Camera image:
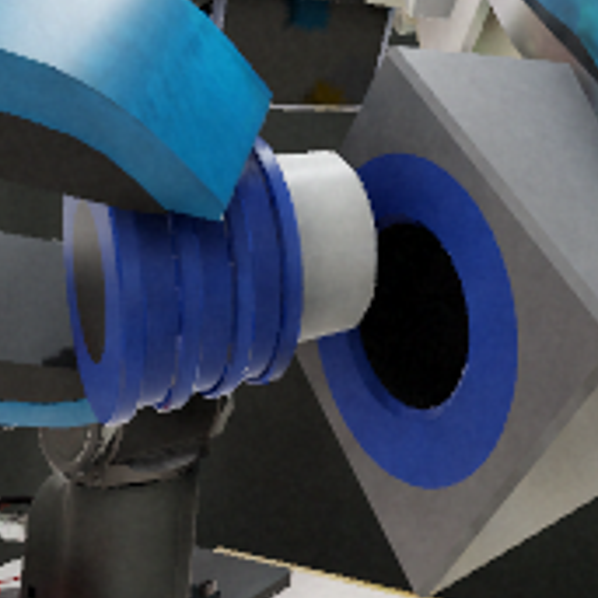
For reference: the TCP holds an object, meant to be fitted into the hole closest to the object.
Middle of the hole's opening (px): x=400, y=316
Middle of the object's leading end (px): x=337, y=239
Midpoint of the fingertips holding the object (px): x=216, y=268
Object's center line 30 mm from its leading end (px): x=155, y=269
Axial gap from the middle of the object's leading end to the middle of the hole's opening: 6 mm
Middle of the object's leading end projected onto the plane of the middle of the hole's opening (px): x=364, y=235

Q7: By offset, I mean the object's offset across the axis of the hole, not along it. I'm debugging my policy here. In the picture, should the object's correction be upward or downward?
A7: Downward

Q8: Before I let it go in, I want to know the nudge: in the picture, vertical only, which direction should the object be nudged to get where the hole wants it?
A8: Down

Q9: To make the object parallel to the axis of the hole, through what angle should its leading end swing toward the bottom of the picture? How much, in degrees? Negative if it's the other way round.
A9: 1

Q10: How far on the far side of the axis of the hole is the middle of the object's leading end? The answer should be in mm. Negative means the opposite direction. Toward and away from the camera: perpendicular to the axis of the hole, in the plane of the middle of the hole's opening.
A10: 8

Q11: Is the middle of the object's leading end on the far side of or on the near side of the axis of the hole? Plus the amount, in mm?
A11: Far side, 8 mm

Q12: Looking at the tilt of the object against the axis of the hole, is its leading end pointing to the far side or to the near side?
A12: Near side

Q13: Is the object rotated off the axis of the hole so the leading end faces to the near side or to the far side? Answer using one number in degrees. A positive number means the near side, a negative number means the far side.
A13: 8
